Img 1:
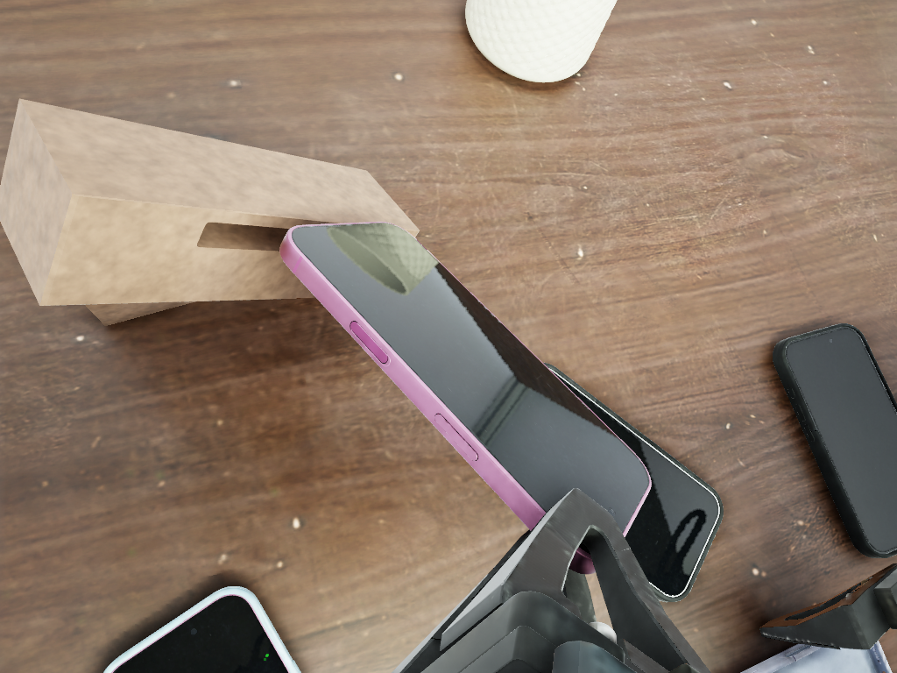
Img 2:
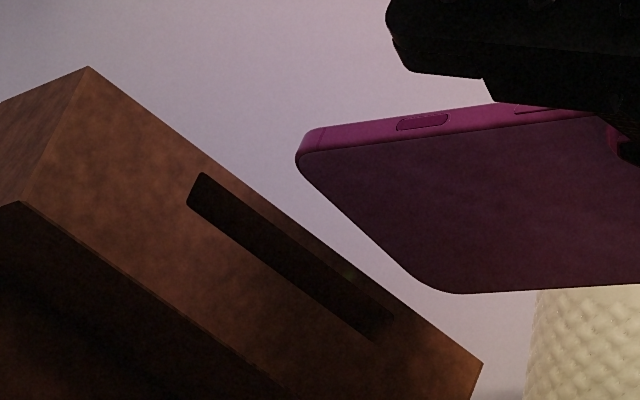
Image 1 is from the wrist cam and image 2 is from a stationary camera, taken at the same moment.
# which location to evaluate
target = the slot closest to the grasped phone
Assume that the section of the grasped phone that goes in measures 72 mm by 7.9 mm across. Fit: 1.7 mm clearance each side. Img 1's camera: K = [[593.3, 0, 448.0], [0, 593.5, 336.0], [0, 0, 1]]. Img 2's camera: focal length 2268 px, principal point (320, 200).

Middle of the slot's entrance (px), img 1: (289, 240)
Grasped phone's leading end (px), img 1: (339, 229)
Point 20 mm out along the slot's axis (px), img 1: (314, 274)
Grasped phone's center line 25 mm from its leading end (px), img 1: (381, 272)
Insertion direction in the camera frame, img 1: [-0.59, -0.71, 0.38]
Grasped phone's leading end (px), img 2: (361, 217)
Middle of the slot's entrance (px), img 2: (293, 261)
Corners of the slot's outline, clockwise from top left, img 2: (200, 169), (396, 316), (382, 349), (184, 204)
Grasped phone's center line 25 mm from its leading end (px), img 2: (427, 210)
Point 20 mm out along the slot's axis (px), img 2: (336, 251)
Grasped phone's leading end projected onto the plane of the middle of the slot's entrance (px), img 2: (333, 224)
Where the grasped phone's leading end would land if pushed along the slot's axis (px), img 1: (321, 207)
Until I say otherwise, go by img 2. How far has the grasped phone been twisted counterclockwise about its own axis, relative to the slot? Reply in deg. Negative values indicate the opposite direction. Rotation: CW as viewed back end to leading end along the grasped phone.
0
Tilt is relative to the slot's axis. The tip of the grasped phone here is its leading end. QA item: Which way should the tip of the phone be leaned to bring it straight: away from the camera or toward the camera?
The tip should be leaned 6° away from the camera.
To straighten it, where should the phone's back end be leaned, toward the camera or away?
It should be leaned toward the camera.
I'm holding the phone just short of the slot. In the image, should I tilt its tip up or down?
Down
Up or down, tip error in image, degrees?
Up 6°
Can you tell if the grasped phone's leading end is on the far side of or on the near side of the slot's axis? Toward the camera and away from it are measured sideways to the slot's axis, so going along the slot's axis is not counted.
Far side
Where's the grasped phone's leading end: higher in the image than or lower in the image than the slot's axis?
Higher
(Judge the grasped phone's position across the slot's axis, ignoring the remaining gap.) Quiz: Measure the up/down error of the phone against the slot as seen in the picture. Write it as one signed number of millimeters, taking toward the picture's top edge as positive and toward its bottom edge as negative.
+7.3 mm
